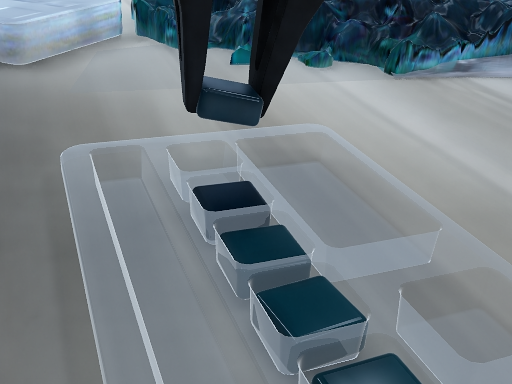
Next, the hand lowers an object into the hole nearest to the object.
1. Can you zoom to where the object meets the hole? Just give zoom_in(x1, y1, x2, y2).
zoom_in(120, 20, 320, 220)
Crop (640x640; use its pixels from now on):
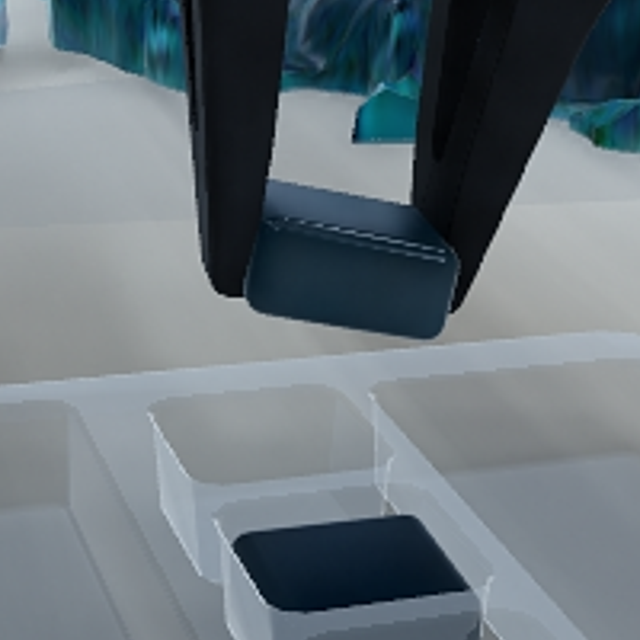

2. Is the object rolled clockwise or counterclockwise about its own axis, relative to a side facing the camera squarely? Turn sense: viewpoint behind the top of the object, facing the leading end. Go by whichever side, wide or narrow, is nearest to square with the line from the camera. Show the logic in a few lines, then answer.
Across its leading end, its midline runs from (232, 287) to (421, 319)
Square to the camera, that would run from (231, 281) to (423, 326)
So it's rolled about 13° counterclockwise
=> counterclockwise

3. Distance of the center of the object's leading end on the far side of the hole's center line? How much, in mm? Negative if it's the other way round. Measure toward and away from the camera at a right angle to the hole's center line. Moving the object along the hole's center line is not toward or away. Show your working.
Leading end at (328, 304), hole at (268, 431)
Gap along the axis ≈ 16.2 mm
Pushed straight in, it lands at (324, 447)
Its miss has a component of 15.2 px to the near side
Scale that way ≈ 3.77 px/mm
Offset = 15.2 / 3.77 = 4.0 mm
=> -4.0

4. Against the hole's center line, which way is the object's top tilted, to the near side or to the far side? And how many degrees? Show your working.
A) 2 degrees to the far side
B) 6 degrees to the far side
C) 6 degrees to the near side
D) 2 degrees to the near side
If it were straight, the object would be seen about 70° from end-on
It's seen about 76° from end-on
Its top leans 76 - 70 = 6° to the far side, so its leading end points to the near side
=> B

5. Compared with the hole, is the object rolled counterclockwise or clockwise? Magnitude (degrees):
9 degrees clockwise

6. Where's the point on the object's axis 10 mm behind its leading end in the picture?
(348, 209)

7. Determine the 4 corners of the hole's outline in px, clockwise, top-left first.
(143, 401), (332, 382), (401, 463), (196, 487)

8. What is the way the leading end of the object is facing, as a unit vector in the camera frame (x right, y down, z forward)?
[-0.23, 0.90, 0.36]

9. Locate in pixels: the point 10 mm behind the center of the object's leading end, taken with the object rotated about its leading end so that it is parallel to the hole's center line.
(330, 209)

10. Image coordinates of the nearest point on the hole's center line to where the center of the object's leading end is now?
(270, 289)
